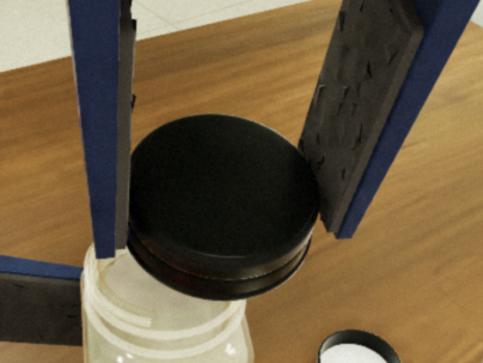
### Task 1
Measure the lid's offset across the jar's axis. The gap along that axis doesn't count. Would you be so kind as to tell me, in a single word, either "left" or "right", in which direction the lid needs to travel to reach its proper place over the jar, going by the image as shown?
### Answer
left

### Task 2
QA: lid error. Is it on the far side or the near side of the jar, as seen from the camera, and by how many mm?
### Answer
Near side, 0.8 mm

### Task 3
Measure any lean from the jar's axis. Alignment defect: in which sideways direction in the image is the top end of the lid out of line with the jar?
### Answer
Right

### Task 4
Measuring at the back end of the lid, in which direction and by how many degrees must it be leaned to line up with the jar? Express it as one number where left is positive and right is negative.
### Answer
+2°

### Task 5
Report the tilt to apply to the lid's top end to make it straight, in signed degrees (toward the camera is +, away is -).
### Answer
-10°
